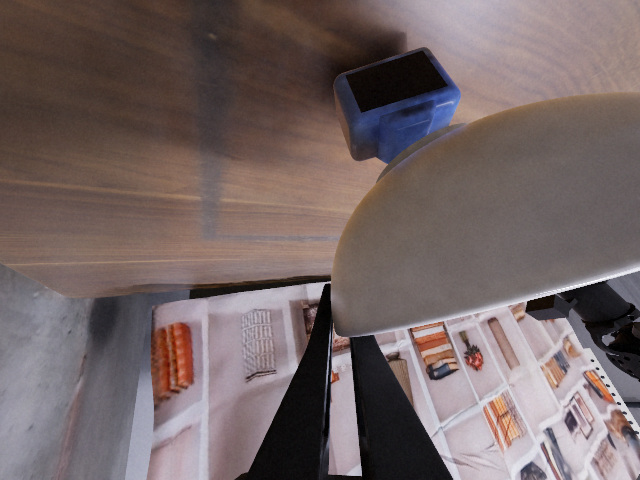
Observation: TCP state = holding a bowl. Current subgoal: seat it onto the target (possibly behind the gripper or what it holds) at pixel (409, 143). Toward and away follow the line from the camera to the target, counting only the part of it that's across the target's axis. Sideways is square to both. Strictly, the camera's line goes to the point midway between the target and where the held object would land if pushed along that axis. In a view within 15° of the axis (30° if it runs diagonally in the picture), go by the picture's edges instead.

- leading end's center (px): (424, 167)
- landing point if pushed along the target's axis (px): (407, 138)
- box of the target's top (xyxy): [388, 115, 435, 166]
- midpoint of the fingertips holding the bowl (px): (339, 285)
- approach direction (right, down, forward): [-0.21, -0.89, 0.41]
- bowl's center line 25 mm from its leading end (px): (447, 207)
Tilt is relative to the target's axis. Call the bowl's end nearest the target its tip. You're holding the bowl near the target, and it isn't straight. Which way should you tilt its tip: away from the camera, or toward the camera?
away
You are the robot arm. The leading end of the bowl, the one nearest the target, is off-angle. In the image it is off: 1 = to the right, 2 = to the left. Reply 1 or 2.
2
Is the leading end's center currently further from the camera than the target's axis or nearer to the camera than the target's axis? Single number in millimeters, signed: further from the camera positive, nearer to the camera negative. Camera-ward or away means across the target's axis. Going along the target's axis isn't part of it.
-5.0
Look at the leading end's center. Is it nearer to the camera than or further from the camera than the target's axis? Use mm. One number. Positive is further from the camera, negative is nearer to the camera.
-5.0
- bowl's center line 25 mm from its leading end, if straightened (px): (444, 206)
